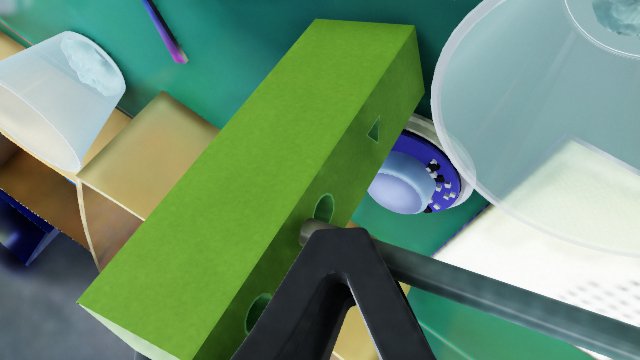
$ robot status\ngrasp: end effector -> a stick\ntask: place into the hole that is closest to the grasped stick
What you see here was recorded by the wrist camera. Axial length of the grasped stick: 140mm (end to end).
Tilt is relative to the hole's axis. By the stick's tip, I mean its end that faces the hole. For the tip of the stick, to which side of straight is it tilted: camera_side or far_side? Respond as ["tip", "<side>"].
["tip", "camera_side"]

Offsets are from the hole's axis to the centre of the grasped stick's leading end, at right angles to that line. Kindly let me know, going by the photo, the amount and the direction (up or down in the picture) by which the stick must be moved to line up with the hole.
Up, 6.6 mm

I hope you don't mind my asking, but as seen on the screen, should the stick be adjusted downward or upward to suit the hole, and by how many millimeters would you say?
Upward, 6.6 mm

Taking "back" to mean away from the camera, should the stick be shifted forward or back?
back

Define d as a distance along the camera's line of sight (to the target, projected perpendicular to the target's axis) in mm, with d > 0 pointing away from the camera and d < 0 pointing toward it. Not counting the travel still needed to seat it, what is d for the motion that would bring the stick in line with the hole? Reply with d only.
9.6

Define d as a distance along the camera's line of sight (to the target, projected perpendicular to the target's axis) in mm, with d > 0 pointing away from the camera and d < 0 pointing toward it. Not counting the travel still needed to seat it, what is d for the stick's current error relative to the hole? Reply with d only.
-9.6

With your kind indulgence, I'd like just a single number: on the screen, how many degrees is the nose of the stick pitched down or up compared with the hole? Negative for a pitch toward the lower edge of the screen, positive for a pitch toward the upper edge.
+2°

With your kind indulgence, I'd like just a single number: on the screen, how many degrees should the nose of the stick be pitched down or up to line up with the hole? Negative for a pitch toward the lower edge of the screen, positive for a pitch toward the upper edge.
-2°
